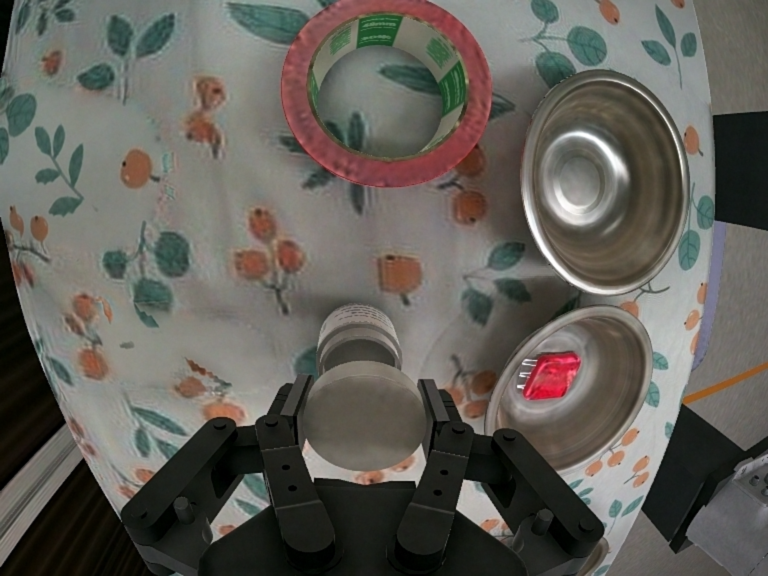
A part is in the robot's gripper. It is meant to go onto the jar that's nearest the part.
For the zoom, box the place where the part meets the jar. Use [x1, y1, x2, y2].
[260, 290, 480, 510]
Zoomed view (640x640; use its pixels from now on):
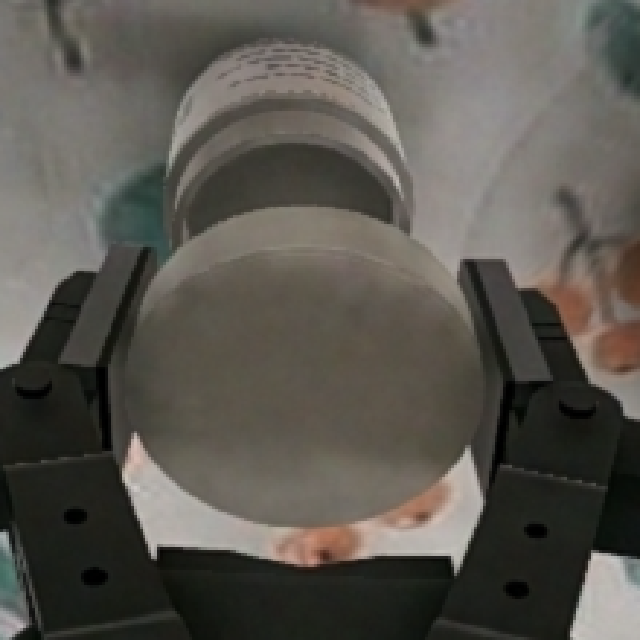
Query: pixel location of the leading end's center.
(304, 354)
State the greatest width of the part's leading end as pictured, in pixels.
339 px
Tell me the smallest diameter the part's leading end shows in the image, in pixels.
274 px
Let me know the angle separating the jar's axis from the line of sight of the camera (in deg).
28°
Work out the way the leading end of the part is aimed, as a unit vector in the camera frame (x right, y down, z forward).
[-0.04, -0.28, 0.96]
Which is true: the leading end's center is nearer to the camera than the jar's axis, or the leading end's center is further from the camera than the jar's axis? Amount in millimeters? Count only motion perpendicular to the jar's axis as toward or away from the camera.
Further, 0.3 mm
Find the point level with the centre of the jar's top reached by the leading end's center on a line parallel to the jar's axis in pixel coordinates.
(295, 244)
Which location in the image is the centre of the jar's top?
(291, 243)
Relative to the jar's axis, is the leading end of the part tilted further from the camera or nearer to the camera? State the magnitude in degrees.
Nearer, 1°
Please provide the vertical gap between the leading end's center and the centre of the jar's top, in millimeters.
35.5 mm
